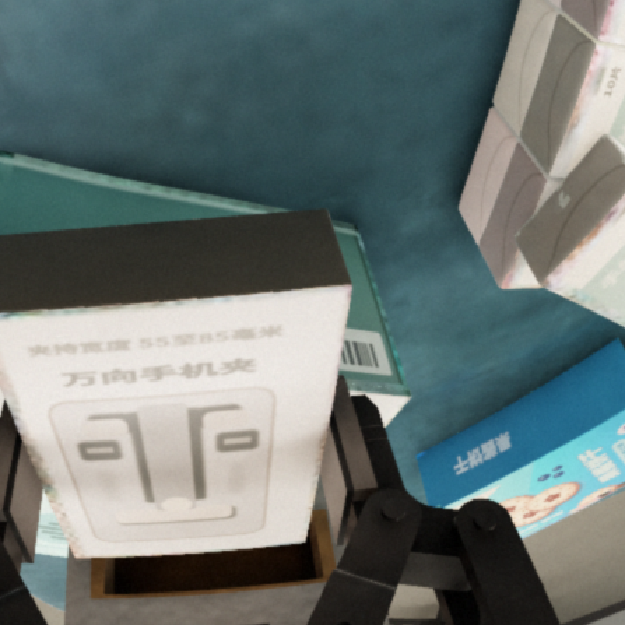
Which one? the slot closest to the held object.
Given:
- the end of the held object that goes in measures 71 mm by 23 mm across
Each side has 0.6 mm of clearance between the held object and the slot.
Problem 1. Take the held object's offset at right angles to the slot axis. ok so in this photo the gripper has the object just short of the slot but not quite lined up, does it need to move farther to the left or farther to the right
farther to the right
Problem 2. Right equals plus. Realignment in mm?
6 mm
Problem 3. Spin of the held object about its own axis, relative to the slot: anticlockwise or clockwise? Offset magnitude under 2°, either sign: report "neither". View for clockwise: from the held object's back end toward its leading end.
neither
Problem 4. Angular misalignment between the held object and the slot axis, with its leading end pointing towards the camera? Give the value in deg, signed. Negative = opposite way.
1
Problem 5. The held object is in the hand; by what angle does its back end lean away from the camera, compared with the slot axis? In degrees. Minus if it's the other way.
1
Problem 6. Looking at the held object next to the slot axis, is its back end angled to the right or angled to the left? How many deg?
0°
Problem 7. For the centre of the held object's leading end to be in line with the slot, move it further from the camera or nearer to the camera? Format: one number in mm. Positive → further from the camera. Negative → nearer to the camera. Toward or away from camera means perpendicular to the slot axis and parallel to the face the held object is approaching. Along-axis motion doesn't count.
-5
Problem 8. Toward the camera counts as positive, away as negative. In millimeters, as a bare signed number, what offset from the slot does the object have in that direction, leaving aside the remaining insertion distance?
-5
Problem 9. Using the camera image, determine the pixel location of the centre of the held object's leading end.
(187, 521)
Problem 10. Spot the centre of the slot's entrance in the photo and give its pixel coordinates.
(211, 556)
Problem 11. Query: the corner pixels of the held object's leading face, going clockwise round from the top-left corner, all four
(78, 495), (295, 479), (305, 543), (74, 559)
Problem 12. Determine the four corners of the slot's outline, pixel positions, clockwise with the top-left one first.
(105, 530), (313, 514), (323, 577), (104, 594)
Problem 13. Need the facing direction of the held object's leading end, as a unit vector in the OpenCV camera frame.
[0.06, 0.78, 0.62]
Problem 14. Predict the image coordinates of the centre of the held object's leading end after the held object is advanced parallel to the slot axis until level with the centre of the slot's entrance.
(192, 546)
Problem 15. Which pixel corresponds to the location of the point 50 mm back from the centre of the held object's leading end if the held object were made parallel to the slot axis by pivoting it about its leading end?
(172, 439)
